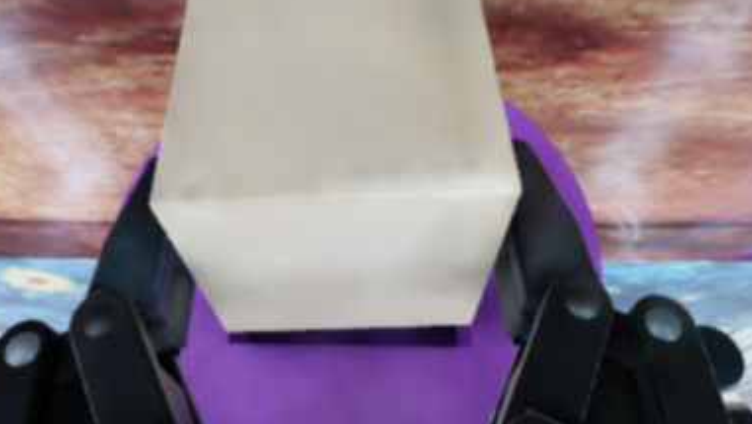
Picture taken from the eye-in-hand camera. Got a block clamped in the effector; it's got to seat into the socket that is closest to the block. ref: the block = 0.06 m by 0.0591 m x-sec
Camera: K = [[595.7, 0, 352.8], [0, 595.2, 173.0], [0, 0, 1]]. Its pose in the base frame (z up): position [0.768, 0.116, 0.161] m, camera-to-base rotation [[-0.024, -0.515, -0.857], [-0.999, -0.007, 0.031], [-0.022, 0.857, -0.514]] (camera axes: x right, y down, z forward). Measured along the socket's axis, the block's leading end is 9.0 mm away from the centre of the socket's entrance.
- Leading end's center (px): (346, 223)
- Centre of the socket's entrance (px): (351, 234)
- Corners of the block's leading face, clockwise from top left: (244, 140), (444, 132), (471, 325), (225, 333)
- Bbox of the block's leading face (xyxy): [225, 132, 471, 333]
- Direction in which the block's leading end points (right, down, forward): [0.03, 0.56, 0.83]
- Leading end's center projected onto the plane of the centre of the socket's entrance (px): (347, 237)
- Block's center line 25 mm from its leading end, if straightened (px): (342, 175)

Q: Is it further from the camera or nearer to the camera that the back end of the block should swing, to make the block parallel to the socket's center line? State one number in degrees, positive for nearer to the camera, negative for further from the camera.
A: 3

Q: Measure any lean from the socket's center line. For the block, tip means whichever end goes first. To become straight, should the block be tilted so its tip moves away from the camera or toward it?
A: It should be tilted so its tip moves away from the camera.

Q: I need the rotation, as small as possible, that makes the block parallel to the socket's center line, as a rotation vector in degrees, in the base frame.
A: [0, -3, 0]

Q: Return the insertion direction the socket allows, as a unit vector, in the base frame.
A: [-1.00, 0.00, 0.00]

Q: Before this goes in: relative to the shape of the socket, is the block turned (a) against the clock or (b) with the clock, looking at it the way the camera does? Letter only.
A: a

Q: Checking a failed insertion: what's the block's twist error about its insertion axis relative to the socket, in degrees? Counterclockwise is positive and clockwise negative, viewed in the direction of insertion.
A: 3°

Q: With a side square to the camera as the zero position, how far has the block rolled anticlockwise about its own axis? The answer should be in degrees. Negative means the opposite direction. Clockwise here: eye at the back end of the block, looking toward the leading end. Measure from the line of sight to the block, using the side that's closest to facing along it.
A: -3

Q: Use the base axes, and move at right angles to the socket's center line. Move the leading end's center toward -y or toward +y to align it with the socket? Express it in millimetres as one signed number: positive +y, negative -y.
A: -1.2

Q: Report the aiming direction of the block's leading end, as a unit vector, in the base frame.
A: [-1.00, -0.01, 0.06]
